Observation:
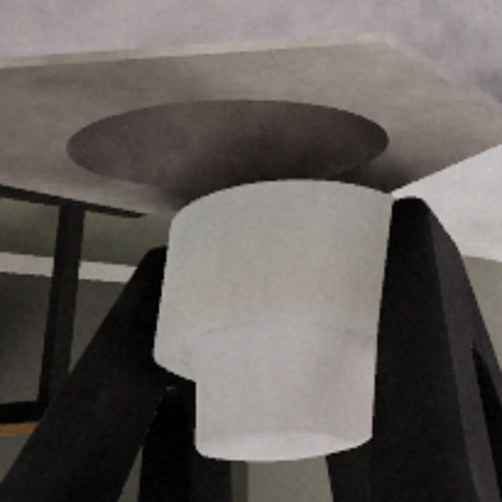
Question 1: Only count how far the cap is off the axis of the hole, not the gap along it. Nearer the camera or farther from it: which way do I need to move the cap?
Nearer the camera.
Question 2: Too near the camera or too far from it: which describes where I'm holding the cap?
Too far from it.
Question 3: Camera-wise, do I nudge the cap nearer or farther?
nearer
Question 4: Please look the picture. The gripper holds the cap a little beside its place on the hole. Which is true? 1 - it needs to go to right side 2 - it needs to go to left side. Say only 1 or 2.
2
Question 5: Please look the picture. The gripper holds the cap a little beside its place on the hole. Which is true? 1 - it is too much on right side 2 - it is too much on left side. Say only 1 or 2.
1
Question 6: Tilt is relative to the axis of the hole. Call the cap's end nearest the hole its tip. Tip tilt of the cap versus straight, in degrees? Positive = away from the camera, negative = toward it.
+10°
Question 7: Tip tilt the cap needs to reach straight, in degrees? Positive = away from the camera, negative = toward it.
-10°
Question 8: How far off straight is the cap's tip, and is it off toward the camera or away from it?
10°, away from the camera
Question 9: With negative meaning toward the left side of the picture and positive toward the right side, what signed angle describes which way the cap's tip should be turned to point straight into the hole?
-2°
